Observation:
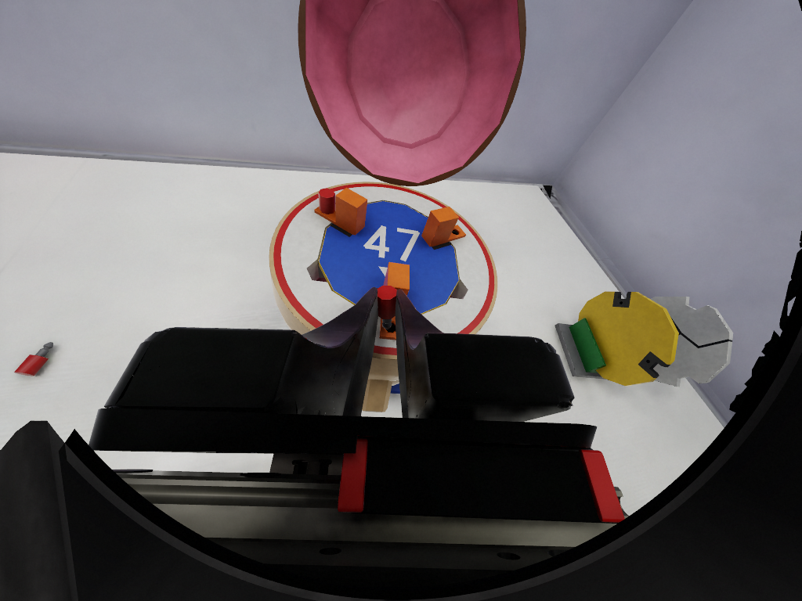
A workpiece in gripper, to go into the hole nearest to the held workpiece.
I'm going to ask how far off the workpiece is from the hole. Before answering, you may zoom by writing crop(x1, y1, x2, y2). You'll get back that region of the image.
crop(340, 280, 440, 380)
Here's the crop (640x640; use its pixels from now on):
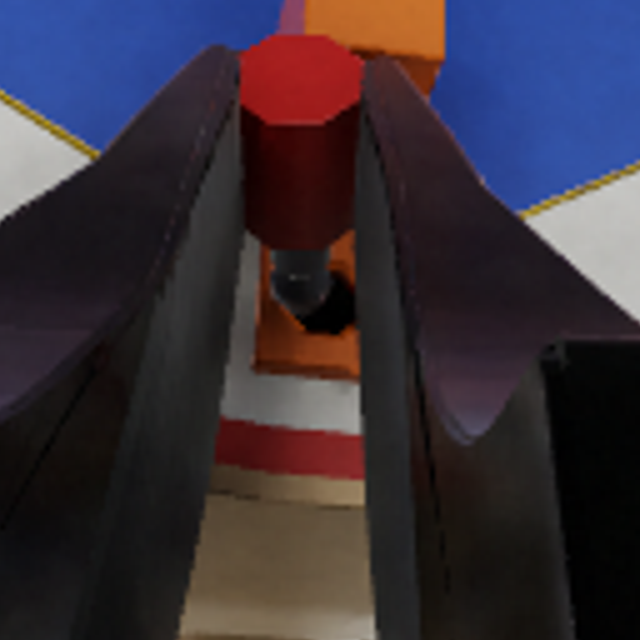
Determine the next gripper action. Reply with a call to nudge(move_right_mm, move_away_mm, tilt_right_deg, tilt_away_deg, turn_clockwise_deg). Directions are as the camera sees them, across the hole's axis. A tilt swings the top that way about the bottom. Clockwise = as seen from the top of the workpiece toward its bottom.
nudge(1.9, 4.0, 14, -11, 0)
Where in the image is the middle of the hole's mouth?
(325, 298)
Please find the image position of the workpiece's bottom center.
(301, 309)
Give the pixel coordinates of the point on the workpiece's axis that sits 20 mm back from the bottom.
(298, 169)
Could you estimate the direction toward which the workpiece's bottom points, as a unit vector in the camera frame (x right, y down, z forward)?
[-0.03, 0.73, 0.68]
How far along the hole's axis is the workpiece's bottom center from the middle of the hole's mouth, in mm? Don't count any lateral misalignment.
3 mm
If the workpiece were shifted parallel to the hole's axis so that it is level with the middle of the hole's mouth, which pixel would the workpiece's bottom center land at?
(296, 323)
